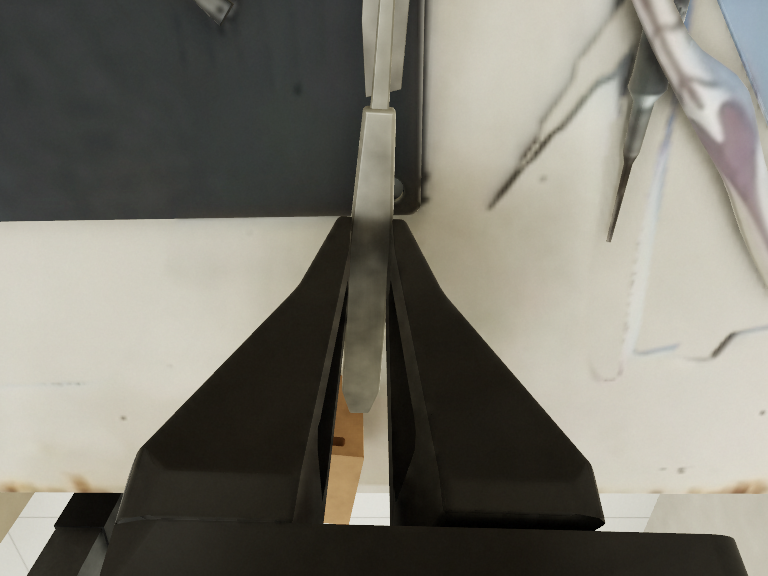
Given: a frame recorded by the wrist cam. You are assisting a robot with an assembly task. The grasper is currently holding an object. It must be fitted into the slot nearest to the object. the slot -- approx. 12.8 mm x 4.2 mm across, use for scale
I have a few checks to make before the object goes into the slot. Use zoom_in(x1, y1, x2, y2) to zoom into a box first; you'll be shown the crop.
zoom_in(270, 280, 480, 490)
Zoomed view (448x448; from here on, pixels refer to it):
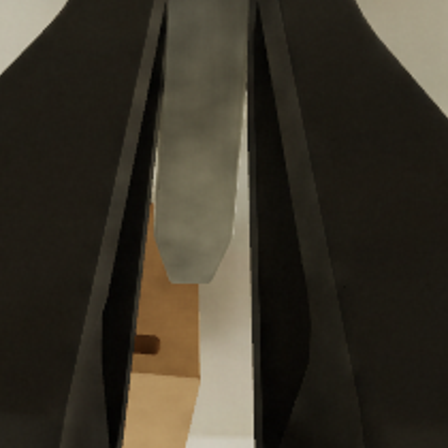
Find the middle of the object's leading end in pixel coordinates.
(190, 277)
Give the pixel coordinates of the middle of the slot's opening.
(121, 342)
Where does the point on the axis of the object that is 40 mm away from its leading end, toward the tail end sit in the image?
(202, 86)
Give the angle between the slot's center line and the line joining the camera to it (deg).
44 deg
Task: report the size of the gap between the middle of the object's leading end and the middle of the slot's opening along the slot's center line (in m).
0.0160 m
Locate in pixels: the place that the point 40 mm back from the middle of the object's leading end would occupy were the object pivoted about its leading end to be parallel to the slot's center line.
(235, 62)
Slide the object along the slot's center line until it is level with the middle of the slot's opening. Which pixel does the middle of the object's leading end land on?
(175, 351)
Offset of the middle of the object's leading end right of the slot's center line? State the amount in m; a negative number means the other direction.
0.0089
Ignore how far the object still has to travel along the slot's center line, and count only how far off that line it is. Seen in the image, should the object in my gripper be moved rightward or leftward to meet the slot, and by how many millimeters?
Leftward, 8.9 mm
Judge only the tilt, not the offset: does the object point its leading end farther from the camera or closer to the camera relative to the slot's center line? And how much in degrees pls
farther, 10 deg
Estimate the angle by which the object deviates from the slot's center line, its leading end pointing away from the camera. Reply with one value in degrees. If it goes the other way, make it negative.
10
